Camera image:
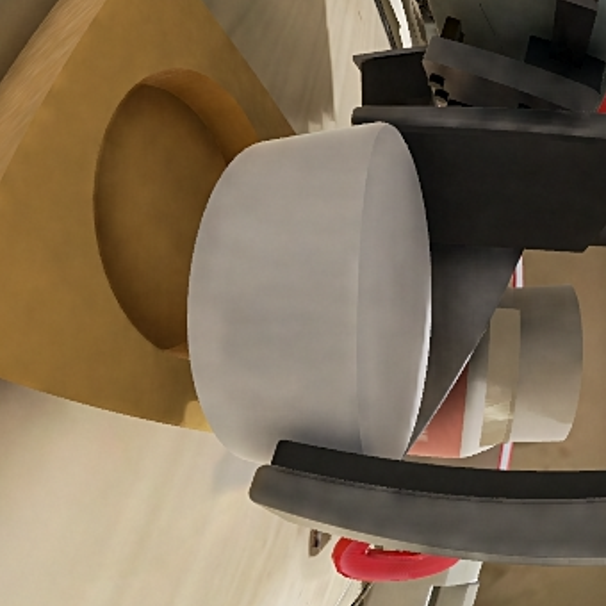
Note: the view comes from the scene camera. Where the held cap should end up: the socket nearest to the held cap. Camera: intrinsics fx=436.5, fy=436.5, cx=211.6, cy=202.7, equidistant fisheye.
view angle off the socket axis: 54°
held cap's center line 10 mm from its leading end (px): (347, 303)
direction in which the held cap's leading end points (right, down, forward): [-0.81, 0.09, 0.58]
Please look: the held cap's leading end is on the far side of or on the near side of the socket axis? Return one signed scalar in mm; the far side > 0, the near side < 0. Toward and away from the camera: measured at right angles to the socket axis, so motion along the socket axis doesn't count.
-1.2
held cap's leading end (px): (289, 302)
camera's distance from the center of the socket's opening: 8.2 cm
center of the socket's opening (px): (208, 211)
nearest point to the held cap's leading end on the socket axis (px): (289, 203)
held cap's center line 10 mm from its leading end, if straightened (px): (347, 303)
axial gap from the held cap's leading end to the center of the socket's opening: 16.6 mm
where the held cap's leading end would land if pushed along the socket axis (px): (207, 299)
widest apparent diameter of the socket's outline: 292 px
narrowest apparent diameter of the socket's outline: 181 px
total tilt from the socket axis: 0°
